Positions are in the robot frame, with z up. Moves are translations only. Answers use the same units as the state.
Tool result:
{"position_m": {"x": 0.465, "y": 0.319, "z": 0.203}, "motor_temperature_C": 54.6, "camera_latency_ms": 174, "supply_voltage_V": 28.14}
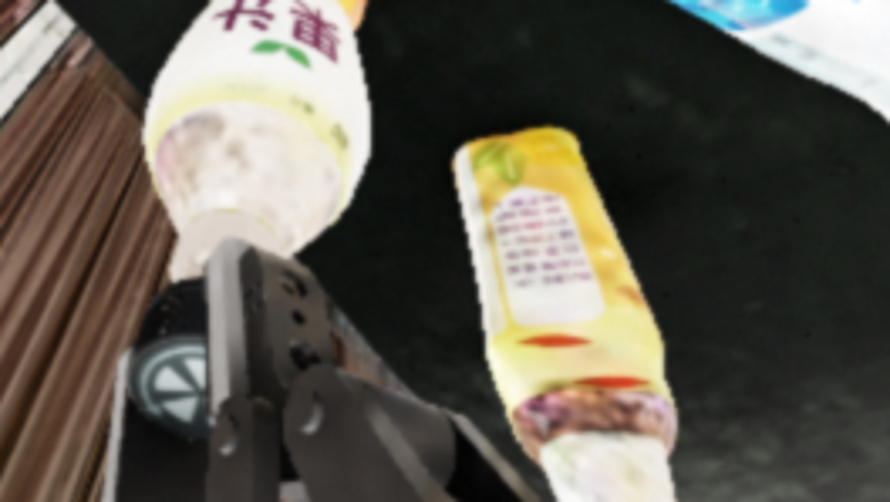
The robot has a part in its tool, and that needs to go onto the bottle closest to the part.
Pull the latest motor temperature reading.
54.6 C
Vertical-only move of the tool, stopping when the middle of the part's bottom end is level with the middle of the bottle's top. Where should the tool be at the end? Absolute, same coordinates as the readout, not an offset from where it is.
{"x": 0.465, "y": 0.319, "z": 0.192}
